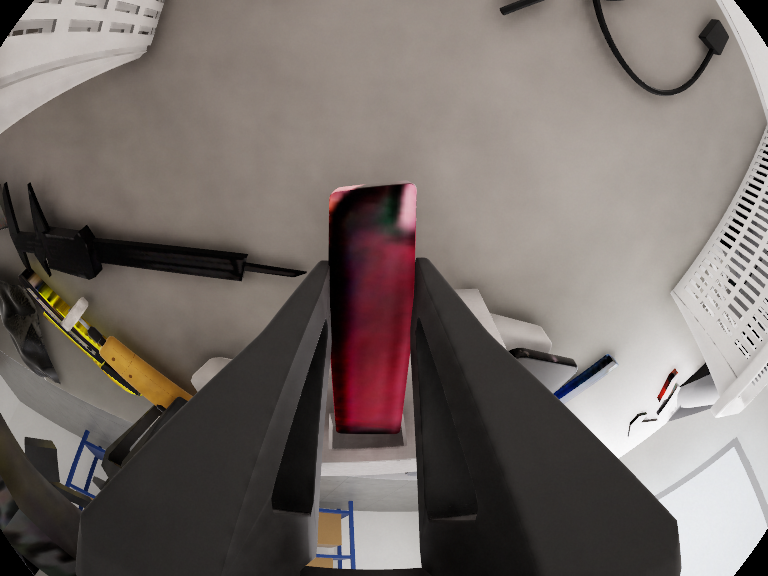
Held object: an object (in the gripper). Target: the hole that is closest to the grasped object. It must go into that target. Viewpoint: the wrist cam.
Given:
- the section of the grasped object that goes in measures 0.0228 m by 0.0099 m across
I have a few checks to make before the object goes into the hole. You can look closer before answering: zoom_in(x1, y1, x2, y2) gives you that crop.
zoom_in(180, 180, 510, 510)
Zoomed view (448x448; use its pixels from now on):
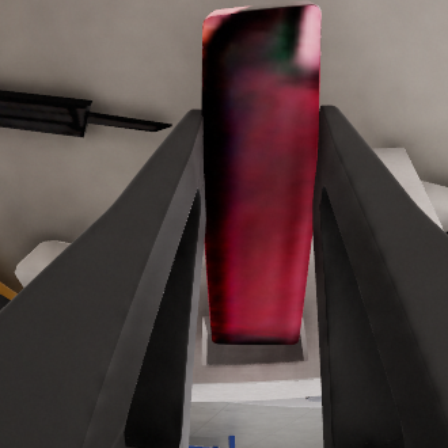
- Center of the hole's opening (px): (253, 339)
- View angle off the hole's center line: 27 degrees
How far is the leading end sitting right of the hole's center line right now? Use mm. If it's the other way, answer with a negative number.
0.5
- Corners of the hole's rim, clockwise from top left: (202, 316), (302, 312), (309, 360), (201, 365)
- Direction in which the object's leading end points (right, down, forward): [-0.03, 0.92, 0.40]
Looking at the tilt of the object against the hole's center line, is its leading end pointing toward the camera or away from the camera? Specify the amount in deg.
Toward, 14 degrees
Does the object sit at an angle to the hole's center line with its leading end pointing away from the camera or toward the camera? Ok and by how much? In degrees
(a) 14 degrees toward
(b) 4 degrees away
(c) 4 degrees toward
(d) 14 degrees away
a
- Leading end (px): (255, 332)
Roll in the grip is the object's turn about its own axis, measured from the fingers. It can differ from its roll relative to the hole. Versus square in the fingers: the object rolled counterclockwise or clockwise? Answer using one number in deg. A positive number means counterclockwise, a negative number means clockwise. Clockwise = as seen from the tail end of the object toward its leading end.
0
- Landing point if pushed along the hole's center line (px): (255, 338)
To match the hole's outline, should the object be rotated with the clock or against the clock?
against
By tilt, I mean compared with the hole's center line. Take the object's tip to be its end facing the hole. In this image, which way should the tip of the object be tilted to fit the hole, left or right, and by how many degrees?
Right, 2 degrees
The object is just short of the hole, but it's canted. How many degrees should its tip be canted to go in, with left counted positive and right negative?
-2°
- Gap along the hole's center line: 3.3 mm
